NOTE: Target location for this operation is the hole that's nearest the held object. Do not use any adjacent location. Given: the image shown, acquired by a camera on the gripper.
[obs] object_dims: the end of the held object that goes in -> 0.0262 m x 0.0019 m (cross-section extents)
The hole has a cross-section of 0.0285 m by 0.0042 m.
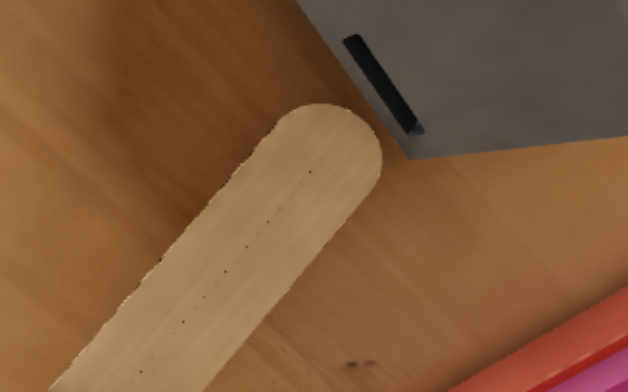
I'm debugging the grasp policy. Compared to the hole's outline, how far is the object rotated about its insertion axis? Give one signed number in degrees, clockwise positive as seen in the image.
-22°
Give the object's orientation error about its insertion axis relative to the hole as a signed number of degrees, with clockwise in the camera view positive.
-22°
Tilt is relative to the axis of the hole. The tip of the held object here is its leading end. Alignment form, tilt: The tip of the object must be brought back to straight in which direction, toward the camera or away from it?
The tip must be brought back 6° away from the camera.
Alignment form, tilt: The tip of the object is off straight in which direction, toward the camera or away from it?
The tip is off straight by 6° toward the camera.
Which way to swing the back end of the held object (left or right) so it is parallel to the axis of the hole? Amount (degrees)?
Right, 1°
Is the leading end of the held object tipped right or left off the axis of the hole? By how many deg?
Right, 1°
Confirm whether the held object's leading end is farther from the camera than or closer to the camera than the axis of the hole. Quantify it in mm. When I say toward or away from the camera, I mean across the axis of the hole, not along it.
Farther, 7.6 mm
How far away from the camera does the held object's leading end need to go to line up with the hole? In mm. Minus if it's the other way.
-7.6
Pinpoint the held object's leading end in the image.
[356, 116]
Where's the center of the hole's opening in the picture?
[384, 87]
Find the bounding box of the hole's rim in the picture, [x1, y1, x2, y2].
[340, 32, 427, 136]
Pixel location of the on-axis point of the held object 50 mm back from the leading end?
[218, 277]
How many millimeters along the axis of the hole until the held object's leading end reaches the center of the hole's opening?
3.4 mm
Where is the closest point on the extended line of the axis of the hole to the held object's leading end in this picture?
[375, 98]
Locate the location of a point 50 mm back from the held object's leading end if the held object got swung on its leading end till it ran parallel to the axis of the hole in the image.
[225, 274]
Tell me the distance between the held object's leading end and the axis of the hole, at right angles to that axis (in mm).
7.6 mm
